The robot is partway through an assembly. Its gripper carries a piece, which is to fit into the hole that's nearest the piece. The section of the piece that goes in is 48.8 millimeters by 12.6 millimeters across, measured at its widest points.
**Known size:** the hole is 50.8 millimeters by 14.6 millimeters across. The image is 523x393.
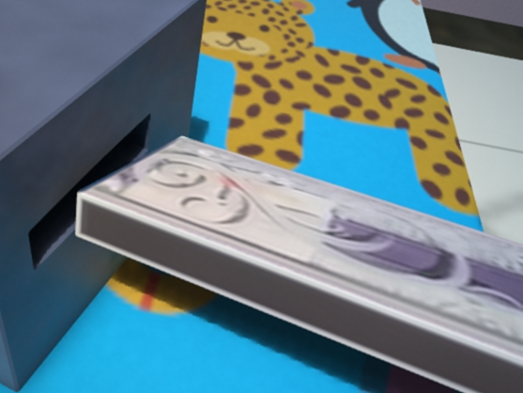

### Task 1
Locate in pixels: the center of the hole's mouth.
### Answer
(97, 185)
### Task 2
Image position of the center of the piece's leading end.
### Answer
(134, 179)
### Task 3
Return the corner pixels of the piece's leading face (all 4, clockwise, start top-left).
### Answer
(75, 190), (181, 134), (176, 171), (73, 236)
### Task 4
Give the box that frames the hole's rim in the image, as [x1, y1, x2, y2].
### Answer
[27, 111, 150, 272]
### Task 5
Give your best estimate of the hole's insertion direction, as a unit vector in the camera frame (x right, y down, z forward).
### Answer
[-0.89, -0.41, 0.20]
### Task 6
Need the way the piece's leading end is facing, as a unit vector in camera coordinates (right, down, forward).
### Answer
[-0.90, -0.32, 0.30]
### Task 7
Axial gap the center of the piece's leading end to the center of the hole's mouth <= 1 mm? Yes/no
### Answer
No
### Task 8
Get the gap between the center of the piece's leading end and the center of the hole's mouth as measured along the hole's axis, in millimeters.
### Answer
6.1 mm
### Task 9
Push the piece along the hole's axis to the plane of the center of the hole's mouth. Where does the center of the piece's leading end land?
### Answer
(113, 170)
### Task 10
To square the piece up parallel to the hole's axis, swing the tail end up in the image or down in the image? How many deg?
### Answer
Down, 4°
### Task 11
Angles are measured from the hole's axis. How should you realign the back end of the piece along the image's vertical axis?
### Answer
Tilt it down
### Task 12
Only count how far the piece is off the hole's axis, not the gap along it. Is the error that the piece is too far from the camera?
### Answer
Yes
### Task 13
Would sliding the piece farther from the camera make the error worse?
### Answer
Yes
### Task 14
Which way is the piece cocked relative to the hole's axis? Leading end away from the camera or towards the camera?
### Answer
Away
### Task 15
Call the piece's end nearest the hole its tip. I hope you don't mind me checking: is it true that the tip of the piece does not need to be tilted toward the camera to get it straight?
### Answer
No
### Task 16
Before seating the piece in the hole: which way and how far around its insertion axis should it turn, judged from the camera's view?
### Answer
counterclockwise 18°
